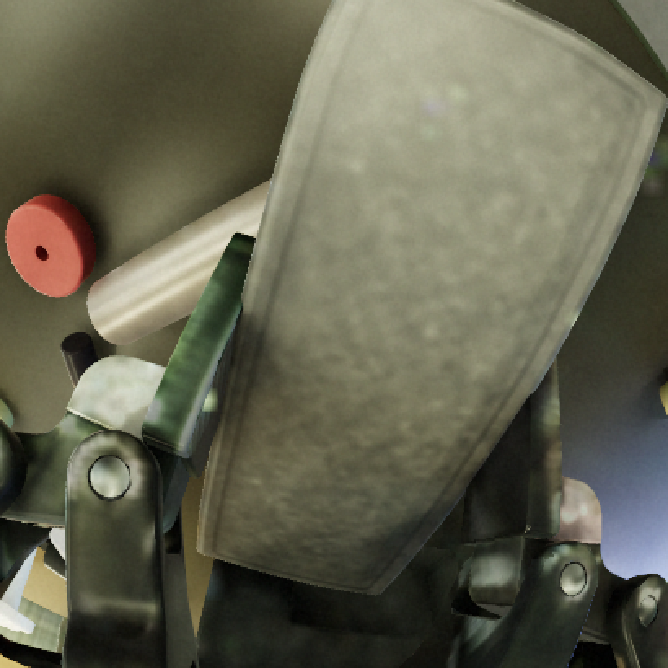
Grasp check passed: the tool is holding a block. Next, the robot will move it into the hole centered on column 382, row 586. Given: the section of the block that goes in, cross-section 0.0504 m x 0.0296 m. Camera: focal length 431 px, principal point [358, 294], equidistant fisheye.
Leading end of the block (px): [294, 537]
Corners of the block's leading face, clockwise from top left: [221, 475], [377, 517], [378, 598], [193, 554]
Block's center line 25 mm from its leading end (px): [318, 484]
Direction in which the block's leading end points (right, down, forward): [-0.33, 0.87, 0.37]
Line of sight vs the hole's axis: 28.4°
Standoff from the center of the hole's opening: 5.4 mm
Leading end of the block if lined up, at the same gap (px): [389, 580]
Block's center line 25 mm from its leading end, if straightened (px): [317, 498]
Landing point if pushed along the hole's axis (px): [290, 544]

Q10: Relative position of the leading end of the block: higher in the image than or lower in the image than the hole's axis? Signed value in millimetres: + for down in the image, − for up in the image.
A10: -9.7

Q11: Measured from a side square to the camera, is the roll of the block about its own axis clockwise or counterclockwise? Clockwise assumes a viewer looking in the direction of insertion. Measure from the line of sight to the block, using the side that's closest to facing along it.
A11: Counterclockwise

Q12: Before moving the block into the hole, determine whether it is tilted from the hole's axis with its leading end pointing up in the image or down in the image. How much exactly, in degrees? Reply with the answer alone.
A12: 9.1° down

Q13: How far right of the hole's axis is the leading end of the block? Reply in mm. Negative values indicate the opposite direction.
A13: -28.1

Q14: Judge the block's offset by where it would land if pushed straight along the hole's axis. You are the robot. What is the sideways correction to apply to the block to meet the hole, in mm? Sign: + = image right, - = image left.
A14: +28.1 mm
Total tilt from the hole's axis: 9.1°
